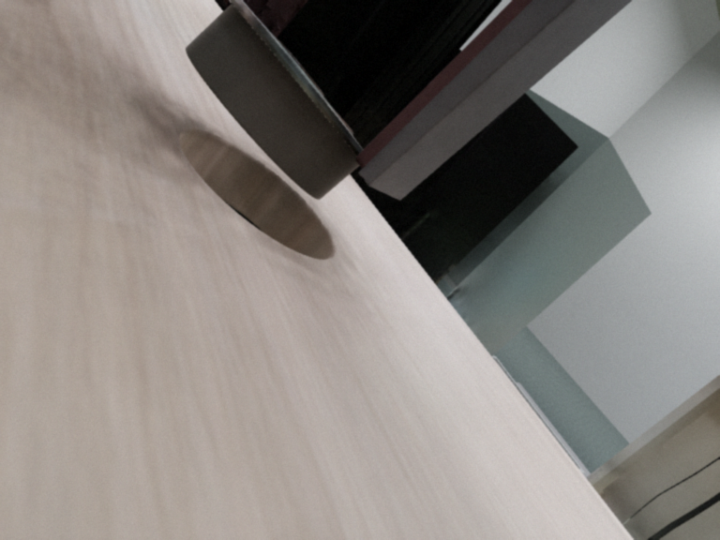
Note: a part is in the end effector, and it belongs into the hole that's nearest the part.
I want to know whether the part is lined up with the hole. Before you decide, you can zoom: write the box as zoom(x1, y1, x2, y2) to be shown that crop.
zoom(0, 0, 430, 430)
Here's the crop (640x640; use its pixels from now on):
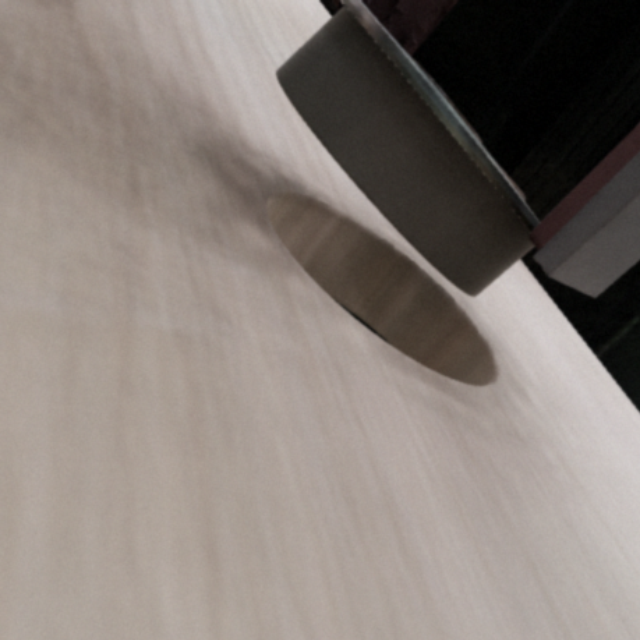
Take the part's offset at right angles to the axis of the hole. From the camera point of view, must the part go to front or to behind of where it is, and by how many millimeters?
To behind, 2.1 mm
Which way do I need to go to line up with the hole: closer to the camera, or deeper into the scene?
Deeper into the scene.
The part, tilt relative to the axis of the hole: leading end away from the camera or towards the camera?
towards
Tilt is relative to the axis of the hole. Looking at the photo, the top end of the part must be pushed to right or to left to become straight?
left
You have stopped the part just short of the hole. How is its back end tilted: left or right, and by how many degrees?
Right, 9.2°
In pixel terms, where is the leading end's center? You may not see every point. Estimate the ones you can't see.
[383, 190]
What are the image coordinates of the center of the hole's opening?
[392, 287]
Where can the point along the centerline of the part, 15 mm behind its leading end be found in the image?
[457, 122]
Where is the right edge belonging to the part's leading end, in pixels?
[475, 295]
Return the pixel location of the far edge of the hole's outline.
[409, 258]
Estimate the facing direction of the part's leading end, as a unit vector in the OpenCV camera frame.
[-0.77, 0.63, 0.13]
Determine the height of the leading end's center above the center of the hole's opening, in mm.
11.6 mm
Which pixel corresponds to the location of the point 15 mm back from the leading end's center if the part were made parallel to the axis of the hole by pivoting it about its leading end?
[445, 110]
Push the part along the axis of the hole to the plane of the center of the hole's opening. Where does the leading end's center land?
[338, 248]
